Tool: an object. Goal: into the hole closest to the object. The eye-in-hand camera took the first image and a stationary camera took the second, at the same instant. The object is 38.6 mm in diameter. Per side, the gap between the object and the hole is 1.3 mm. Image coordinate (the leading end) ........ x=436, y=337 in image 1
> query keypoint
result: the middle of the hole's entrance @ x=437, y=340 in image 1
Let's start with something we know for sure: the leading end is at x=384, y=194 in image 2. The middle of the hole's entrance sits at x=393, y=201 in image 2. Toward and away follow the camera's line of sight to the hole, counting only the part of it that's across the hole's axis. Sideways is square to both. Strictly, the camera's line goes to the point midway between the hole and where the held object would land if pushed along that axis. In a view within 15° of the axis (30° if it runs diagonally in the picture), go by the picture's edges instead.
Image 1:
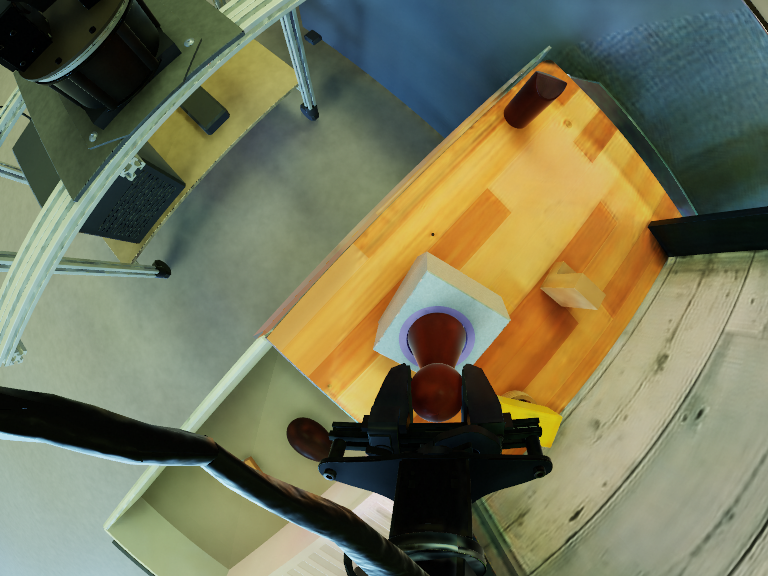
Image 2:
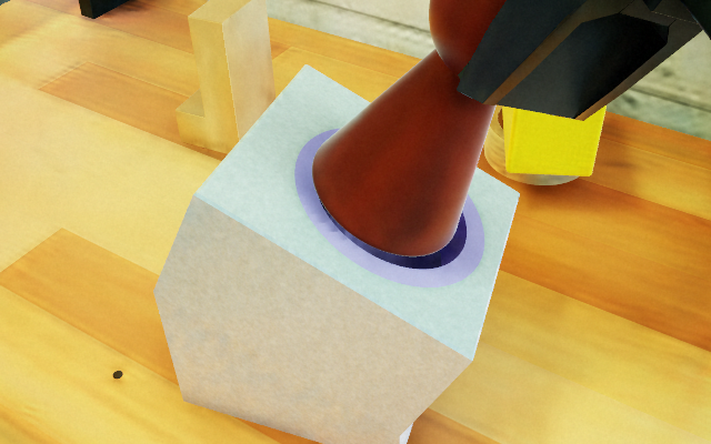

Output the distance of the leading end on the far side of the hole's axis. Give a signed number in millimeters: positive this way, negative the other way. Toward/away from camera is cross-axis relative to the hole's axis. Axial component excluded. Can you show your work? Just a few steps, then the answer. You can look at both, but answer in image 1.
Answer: Image 1: leading end at x=436, y=337, hole at x=437, y=340
Image 2: leading end at x=384, y=194, hole at x=393, y=201
Let g be the gap along the axis, d the offset away from image 1's camera, and s the offset to the right in image 1
s ≈ 0.0 mm
In image 1 it looks -1.9 mm out along the axis: 0.54 g + 0.84 d = -1.9
In image 2 it looks 0.2 mm out along the axis: 0.79 g + 0.4 d + 0.47 s = 0.2
Solving: g = 2.1 mm, d = -3.6 mm
=> -3.6
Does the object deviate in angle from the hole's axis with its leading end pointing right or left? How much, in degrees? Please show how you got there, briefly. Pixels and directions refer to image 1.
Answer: Leading end at x=436, y=337
50 mm back along its center line: x=437, y=385
If it were straight, that would be at x=438, y=385
The difference has a component of 1.4 px left
At about 1.82 px/mm, that's 1.4 / 1.82 = 0.8 mm
Its tail end leans asin(0.8 / 50) = 1° that way, so its leading end points right
=> 1° right
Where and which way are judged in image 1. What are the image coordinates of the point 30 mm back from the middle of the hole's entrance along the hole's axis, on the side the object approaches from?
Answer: x=438, y=366
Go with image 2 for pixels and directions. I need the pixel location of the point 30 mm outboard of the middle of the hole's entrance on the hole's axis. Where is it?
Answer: x=452, y=112
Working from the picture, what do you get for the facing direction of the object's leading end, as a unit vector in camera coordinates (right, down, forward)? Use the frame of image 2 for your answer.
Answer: [-0.41, 0.63, 0.66]
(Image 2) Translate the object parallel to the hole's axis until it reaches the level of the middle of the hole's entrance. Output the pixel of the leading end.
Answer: x=380, y=200
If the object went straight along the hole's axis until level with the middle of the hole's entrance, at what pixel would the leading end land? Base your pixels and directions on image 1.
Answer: x=436, y=335
